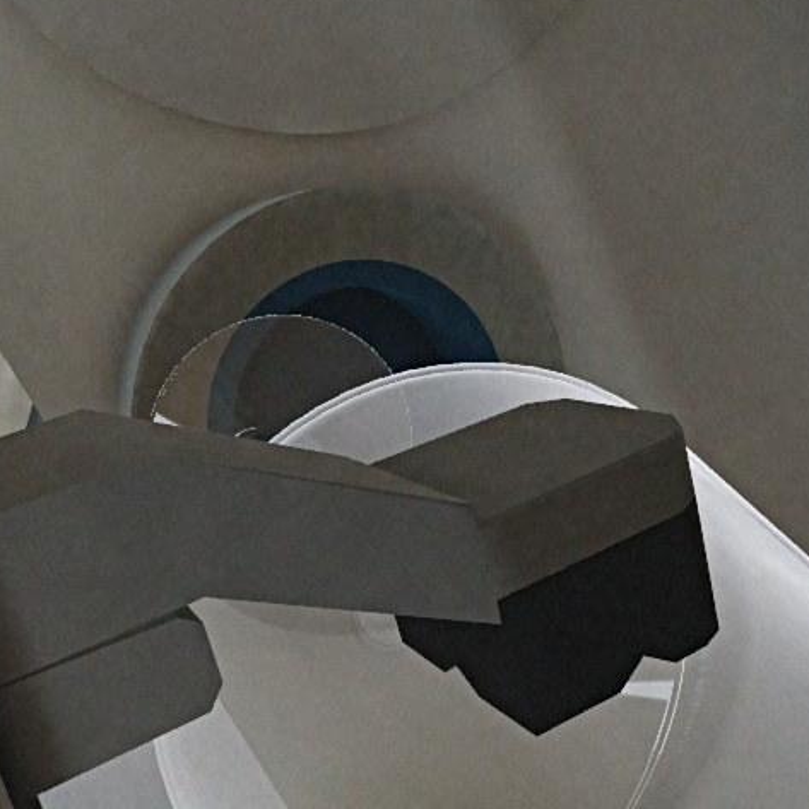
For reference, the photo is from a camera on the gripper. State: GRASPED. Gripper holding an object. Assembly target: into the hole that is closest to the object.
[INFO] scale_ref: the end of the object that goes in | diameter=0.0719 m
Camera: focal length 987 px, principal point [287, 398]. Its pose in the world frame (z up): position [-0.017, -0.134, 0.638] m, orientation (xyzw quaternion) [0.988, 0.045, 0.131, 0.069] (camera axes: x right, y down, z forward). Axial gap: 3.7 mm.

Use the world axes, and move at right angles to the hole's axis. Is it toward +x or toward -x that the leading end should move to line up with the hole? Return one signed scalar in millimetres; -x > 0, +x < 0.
-23

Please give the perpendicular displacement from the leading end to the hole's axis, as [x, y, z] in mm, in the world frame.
[23.1, 9.2, 0.0]

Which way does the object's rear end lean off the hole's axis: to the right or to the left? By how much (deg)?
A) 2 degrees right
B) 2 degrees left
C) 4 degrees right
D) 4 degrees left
D

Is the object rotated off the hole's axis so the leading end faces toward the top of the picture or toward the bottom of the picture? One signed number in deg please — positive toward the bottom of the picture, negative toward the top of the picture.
-1

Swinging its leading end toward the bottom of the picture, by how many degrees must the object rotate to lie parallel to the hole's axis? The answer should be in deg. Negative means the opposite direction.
1

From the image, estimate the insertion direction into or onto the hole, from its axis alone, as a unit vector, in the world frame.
[0.00, 0.00, -1.00]

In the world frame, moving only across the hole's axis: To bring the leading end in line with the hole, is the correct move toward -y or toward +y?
+y

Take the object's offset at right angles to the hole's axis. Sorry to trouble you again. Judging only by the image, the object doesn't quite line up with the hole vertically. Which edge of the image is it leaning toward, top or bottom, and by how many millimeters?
Bottom, 7 mm

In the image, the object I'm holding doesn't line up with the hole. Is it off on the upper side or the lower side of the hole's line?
lower

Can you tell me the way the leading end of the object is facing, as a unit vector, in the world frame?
[0.07, 0.02, -1.00]
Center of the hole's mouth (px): [362, 417]
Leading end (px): [281, 448]
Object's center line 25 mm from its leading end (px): [299, 470]
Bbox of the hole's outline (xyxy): [233, 286, 482, 545]
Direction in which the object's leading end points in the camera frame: [-0.18, -0.16, 0.97]
